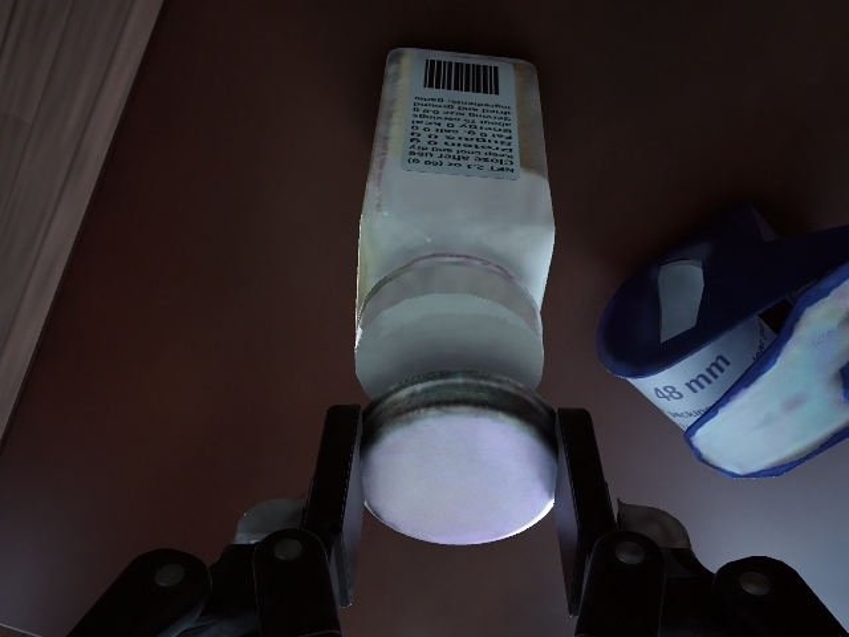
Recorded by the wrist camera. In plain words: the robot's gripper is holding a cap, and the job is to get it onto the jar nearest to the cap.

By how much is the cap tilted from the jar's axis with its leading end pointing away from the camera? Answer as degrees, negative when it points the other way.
1
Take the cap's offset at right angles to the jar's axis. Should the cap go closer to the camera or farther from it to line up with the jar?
Closer
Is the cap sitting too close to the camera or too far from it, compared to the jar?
Too far
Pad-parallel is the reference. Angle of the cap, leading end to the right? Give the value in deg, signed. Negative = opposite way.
0
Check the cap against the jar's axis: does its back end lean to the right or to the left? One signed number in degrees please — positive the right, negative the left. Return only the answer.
0
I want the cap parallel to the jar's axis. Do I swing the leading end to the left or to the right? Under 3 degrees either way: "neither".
neither
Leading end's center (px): [458, 444]
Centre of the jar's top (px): [448, 366]
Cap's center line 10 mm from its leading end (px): [458, 480]
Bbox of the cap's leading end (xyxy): [353, 368, 564, 509]
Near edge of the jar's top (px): [449, 292]
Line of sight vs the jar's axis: 43 degrees
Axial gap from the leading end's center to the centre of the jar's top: 5 mm
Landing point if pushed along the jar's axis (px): [458, 427]
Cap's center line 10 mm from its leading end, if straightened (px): [458, 480]
